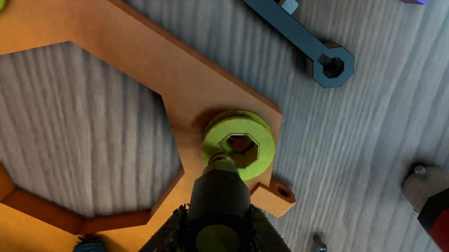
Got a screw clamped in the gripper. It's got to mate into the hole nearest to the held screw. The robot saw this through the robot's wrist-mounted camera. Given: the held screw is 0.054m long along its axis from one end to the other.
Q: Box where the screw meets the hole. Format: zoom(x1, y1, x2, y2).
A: zoom(170, 120, 300, 250)
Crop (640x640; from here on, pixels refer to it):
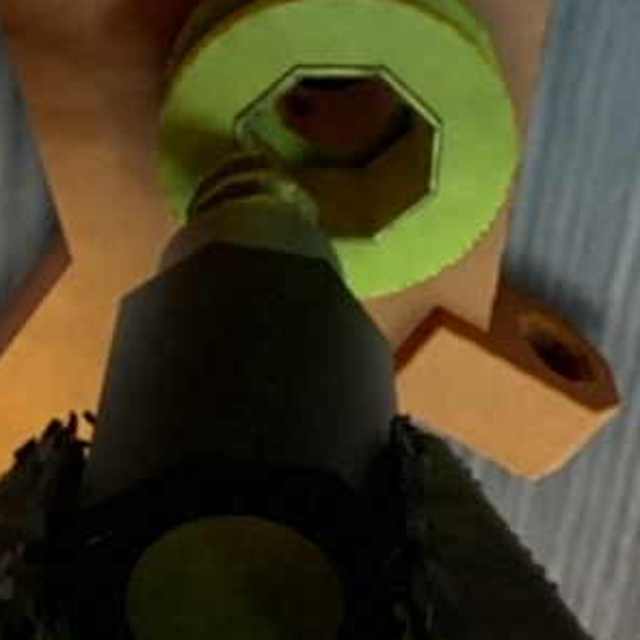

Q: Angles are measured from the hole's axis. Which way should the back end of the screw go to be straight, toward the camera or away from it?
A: Away from the camera, by 6°.

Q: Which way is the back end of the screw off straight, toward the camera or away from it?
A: Toward the camera, by 6°.

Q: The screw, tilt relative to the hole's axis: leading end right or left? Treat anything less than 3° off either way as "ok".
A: ok
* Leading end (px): (253, 203)
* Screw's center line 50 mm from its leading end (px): (236, 565)
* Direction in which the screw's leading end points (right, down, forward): [0.01, -0.33, 0.94]
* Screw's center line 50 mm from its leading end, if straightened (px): (247, 634)
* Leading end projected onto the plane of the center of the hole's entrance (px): (254, 190)
